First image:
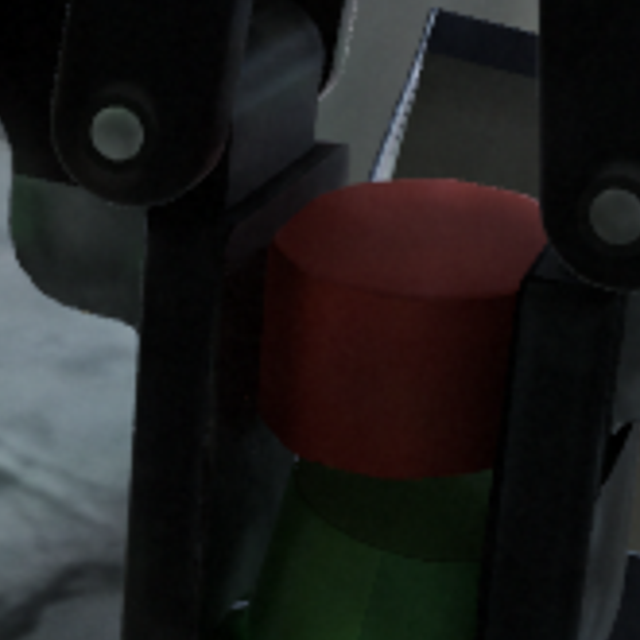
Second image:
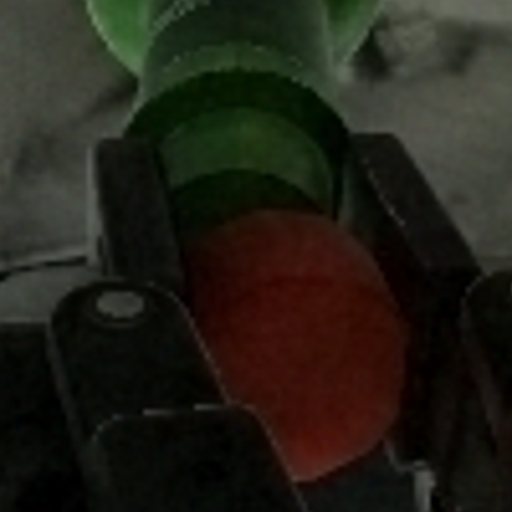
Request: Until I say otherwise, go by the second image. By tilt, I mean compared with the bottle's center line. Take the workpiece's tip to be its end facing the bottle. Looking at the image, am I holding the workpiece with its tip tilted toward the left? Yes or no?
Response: Yes

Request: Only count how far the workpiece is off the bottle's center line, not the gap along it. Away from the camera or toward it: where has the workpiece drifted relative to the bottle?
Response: Away from it

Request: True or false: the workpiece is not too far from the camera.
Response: False

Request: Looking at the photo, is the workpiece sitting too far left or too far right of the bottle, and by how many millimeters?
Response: Too far right, 3.4 mm

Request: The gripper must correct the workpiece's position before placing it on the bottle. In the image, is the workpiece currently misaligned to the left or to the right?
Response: To the right

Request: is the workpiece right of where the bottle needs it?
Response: yes

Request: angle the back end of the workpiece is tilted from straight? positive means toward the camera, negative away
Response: +6°

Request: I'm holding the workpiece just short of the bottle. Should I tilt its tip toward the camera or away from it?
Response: Toward the camera.
